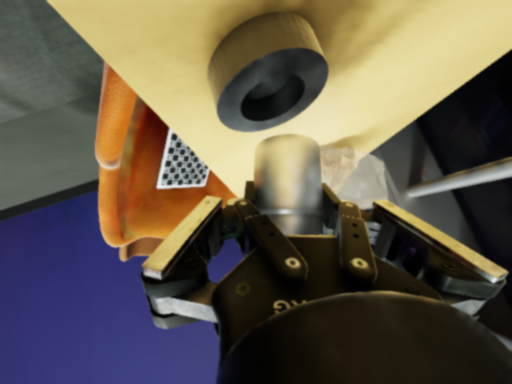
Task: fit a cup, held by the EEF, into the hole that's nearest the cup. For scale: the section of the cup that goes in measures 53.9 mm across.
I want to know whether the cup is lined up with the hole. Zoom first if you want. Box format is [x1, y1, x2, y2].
[180, 0, 460, 280]
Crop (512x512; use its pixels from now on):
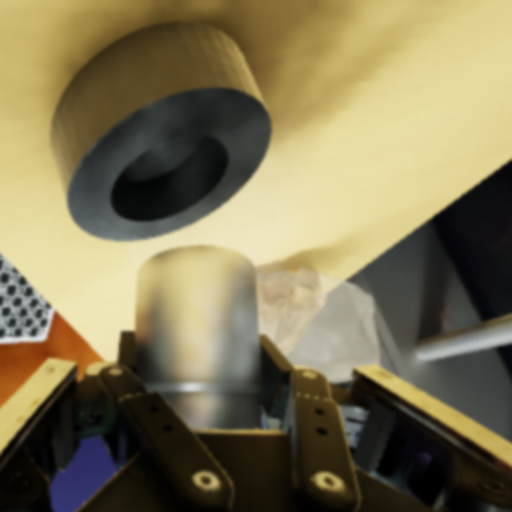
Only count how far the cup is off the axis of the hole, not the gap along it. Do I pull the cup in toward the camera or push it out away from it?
Pull it in toward the camera, 8 mm.
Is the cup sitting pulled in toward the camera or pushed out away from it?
Pushed out away from the camera, 8 mm.
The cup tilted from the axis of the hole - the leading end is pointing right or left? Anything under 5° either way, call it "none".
right
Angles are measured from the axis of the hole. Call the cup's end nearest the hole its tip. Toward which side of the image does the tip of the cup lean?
Right
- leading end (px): (194, 266)
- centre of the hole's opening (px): (169, 184)
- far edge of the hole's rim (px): (179, 213)
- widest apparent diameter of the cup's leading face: 109 px
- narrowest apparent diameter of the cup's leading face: 41 px
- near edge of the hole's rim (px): (155, 145)
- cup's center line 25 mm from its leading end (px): (195, 319)
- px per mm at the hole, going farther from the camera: 1.2
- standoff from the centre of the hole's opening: 0.038 m
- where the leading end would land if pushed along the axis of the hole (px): (168, 195)
